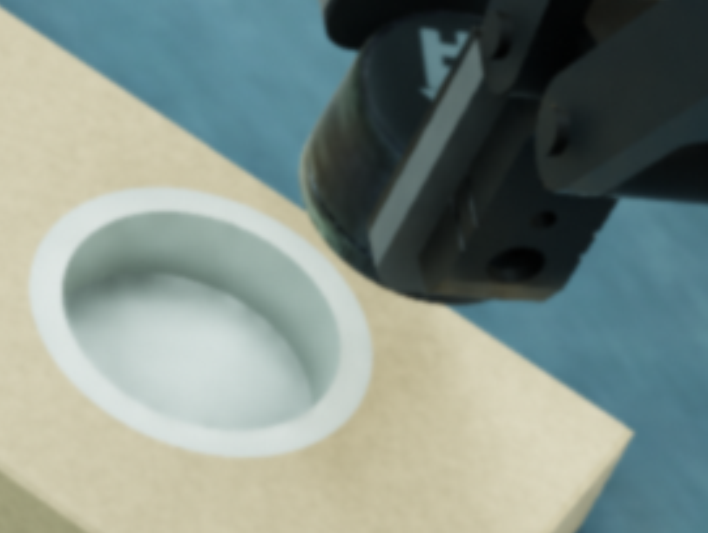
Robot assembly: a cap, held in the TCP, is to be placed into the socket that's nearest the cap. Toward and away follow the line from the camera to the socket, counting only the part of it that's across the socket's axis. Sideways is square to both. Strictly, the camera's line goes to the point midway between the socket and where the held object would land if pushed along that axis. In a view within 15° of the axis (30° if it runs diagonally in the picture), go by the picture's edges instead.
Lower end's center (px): x=421, y=203
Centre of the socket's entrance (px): x=202, y=318
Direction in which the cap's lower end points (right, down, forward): [-0.25, 0.60, 0.76]
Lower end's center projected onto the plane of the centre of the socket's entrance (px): x=360, y=330
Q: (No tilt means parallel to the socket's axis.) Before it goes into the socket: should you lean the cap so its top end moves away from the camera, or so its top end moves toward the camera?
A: away
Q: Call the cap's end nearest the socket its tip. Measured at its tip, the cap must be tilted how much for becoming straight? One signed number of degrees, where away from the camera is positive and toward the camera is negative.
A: -4°
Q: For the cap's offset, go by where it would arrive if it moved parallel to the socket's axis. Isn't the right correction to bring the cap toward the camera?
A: Yes
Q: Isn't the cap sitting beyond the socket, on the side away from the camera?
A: Yes
